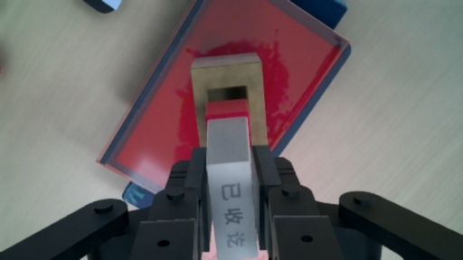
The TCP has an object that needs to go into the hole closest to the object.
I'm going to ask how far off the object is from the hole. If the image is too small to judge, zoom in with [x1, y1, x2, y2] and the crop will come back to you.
[120, 20, 320, 220]
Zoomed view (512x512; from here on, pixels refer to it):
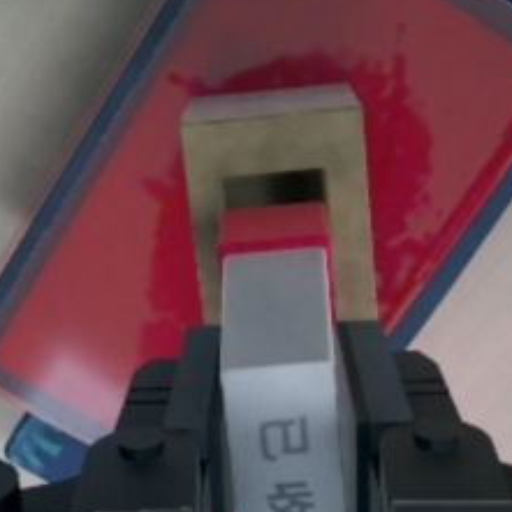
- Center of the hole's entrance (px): [280, 282]
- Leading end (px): [282, 307]
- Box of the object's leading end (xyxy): [221, 200, 339, 407]
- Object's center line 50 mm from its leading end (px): [287, 439]
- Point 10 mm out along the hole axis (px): [281, 299]
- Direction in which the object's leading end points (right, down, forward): [-0.02, -0.33, 0.95]
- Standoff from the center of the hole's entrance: 1.7 mm
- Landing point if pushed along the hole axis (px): [282, 304]
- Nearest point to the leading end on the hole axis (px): [280, 284]
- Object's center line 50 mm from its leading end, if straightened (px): [289, 428]

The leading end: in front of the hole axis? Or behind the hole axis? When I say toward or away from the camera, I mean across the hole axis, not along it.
Behind

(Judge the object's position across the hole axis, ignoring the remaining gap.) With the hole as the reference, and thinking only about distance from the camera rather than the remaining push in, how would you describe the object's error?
Further from the camera than the target

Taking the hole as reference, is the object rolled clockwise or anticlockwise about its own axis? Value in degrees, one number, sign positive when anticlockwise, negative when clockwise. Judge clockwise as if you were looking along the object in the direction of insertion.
0

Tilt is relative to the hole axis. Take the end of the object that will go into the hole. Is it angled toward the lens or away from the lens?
Toward the lens

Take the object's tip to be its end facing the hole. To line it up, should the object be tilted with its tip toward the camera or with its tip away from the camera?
Tilt it 2° with its tip away from the camera.

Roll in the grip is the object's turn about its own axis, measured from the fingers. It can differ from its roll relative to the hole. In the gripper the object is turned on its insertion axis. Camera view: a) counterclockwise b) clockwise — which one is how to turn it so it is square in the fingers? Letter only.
b

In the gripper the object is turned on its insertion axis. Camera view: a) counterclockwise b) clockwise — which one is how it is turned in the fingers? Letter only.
a
